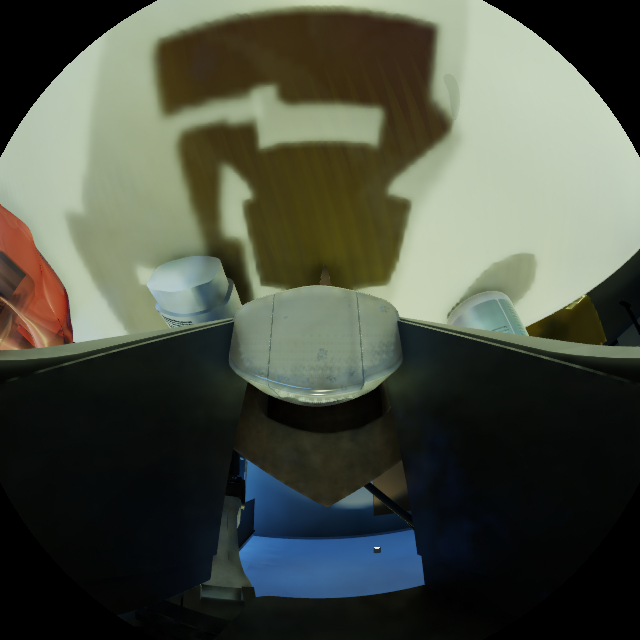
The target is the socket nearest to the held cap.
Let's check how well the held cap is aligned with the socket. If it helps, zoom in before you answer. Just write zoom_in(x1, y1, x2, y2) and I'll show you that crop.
zoom_in(190, 230, 420, 460)
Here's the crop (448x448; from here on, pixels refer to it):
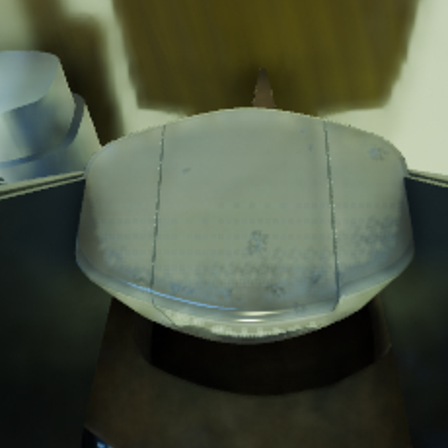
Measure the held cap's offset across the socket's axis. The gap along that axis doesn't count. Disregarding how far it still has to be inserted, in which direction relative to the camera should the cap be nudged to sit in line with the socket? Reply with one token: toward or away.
toward
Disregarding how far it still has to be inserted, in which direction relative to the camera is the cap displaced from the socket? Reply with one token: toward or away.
away
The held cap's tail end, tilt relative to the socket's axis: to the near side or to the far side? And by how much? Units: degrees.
near side, 13 deg
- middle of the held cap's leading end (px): (247, 258)
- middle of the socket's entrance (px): (264, 308)
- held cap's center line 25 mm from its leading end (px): (242, 206)
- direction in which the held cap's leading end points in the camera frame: [0.01, 0.43, 0.90]
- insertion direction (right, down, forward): [0.00, 0.61, 0.79]
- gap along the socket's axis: 4.1 mm
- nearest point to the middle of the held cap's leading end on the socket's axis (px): (265, 299)
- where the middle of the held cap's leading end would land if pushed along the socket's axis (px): (247, 268)
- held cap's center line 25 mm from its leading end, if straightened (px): (245, 170)
